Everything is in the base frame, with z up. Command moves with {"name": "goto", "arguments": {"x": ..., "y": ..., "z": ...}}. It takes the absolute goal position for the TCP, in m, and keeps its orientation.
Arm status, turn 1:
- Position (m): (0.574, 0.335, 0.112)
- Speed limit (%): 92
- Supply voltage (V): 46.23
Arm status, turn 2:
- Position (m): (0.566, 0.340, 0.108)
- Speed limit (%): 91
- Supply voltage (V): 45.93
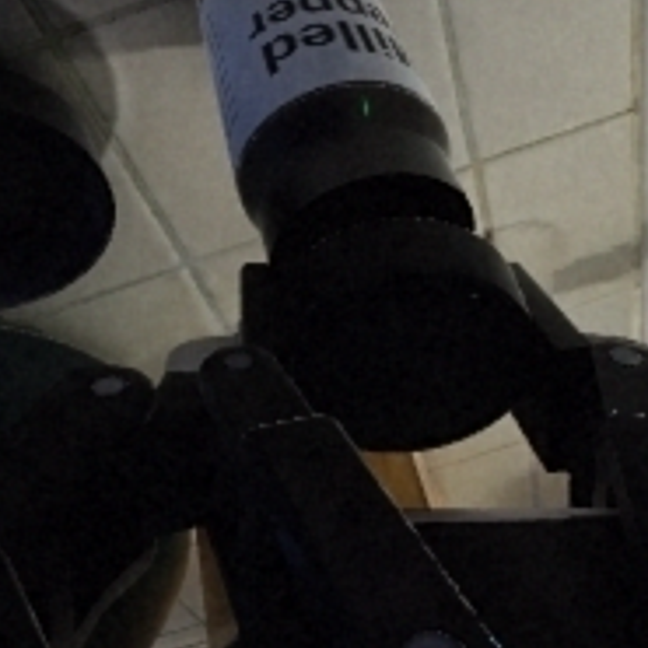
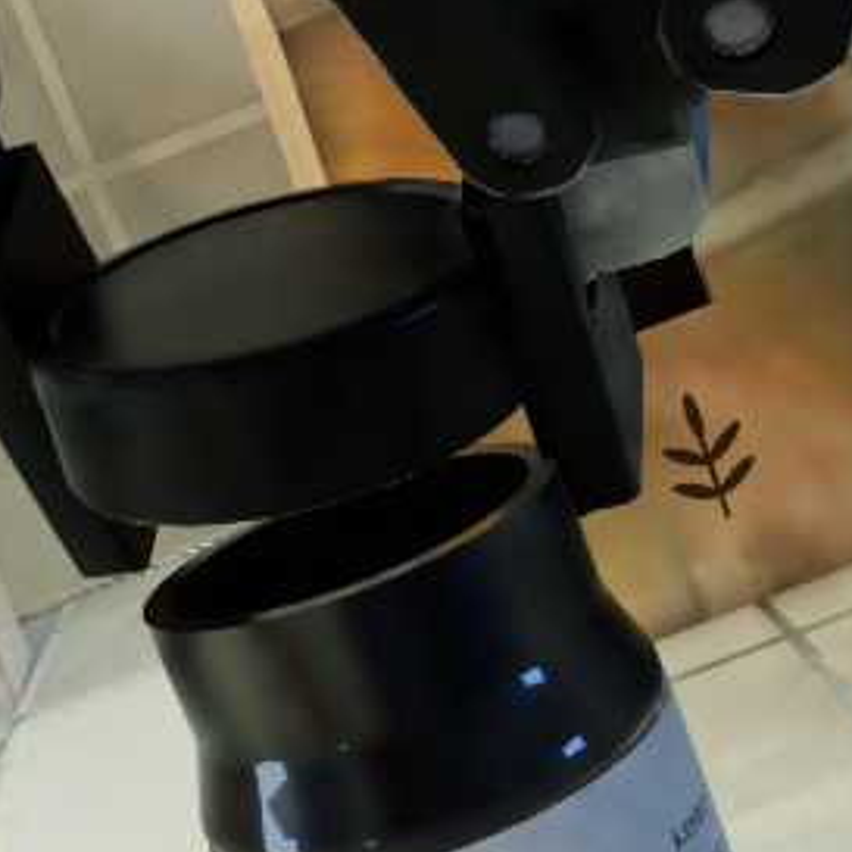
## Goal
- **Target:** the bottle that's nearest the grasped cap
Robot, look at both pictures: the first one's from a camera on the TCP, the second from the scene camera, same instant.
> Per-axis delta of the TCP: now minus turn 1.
(-0.008, 0.005, -0.004)
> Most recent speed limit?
91%
